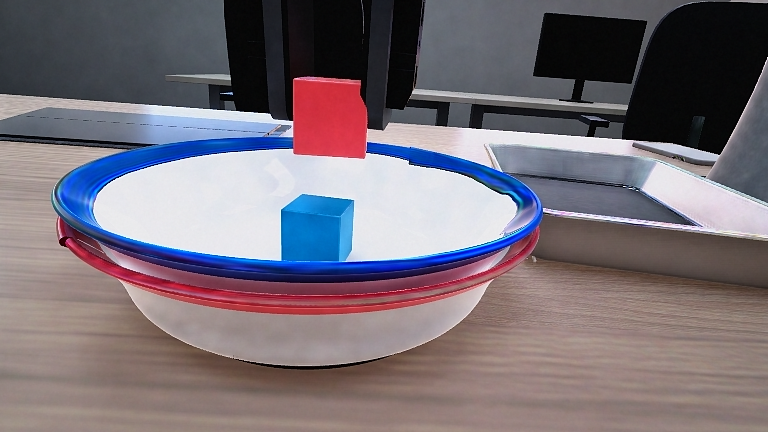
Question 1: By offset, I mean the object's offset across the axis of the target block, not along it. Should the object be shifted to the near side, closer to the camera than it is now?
No
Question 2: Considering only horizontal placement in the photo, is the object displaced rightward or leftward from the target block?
It's displaced rightward.
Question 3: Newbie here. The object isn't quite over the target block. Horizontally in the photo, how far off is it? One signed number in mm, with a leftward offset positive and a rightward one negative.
-4 mm
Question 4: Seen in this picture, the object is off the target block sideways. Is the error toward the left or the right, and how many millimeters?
Toward the right, 4 mm
